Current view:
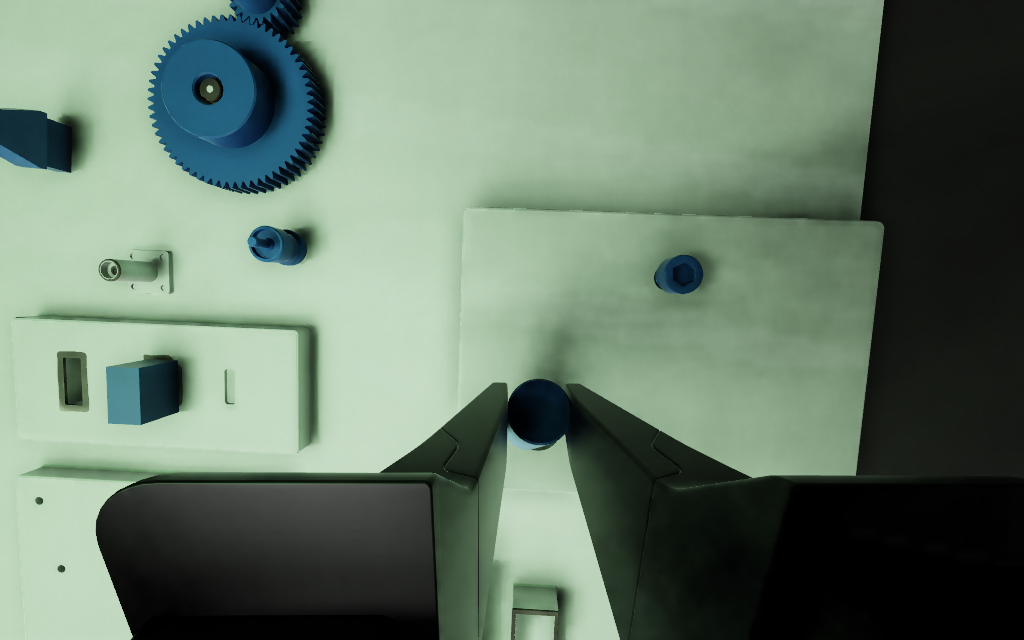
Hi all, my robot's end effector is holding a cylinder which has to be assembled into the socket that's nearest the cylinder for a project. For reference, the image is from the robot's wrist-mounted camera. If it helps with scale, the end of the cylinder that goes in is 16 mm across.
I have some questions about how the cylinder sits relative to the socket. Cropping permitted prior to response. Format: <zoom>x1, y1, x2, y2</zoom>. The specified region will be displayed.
<zoom>390, 340, 650, 600</zoom>
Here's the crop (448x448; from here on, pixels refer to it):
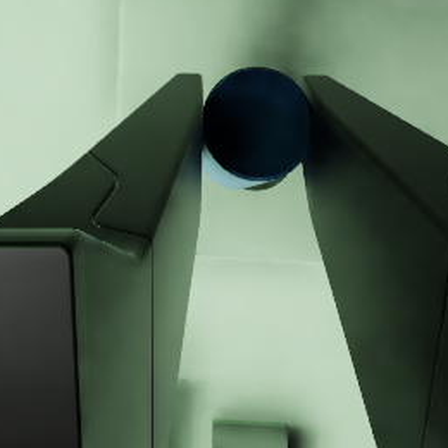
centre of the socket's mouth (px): (255, 153)
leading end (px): (235, 149)
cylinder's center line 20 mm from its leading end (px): (242, 140)
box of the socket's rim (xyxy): [217, 115, 294, 189]
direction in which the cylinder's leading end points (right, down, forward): [-0.03, 0.34, 0.94]
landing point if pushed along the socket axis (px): (235, 141)
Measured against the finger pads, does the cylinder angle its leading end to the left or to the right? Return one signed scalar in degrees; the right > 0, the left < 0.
0.1
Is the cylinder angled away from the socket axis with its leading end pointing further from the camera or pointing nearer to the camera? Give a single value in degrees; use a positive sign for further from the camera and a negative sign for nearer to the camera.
24.3
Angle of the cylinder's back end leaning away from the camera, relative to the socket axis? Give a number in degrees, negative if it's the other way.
-24.3
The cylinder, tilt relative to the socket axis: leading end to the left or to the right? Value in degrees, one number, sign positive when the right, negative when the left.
-4.8
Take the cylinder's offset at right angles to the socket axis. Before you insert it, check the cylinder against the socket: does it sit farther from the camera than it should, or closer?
Closer
